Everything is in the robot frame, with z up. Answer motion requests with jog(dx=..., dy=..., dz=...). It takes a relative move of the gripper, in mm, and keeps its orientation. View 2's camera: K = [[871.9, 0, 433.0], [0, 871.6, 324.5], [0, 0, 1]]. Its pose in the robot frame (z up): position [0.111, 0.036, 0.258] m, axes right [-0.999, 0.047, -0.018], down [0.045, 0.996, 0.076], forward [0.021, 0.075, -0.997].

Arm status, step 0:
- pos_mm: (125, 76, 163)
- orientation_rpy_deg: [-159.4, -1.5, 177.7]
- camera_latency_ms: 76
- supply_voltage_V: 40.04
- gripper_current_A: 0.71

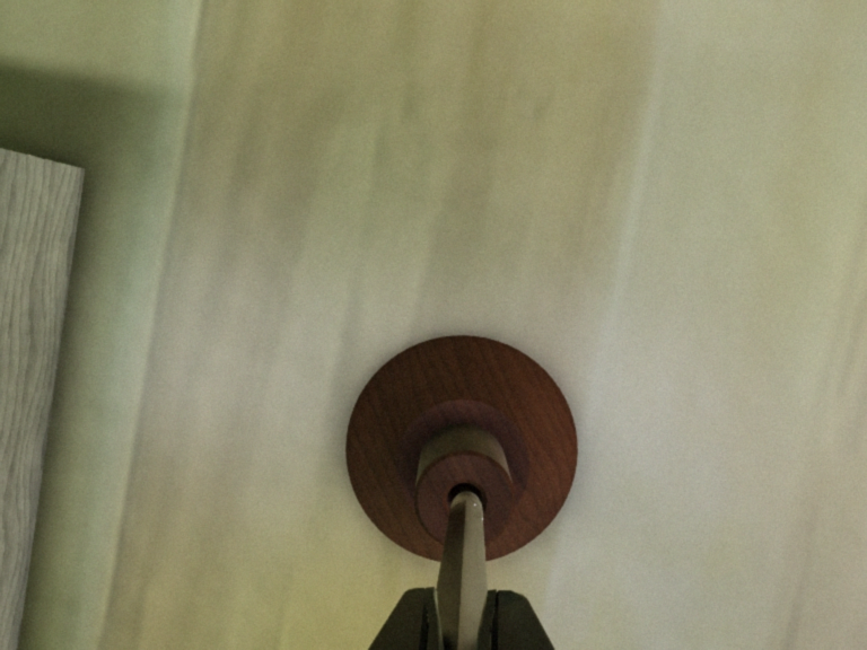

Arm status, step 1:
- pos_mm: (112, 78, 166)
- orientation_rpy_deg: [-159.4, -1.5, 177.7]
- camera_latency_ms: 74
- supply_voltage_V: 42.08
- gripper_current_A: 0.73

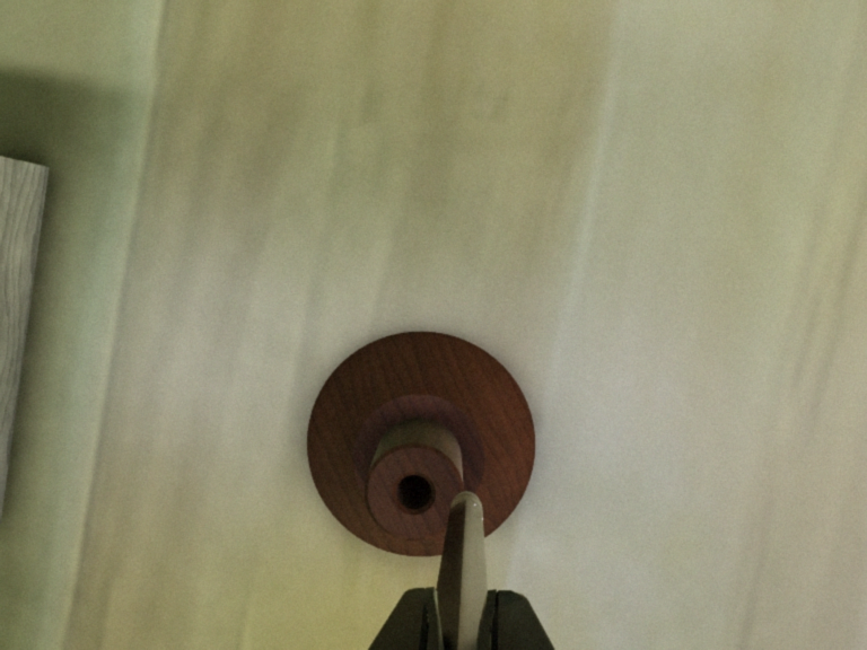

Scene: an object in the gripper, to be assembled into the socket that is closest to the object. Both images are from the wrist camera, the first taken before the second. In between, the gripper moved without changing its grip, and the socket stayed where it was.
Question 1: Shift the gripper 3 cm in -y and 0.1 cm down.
jog(dx=0, dy=-30, dz=-1)

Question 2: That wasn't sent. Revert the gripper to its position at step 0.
jog(dx=13, dy=-2, dz=-3)
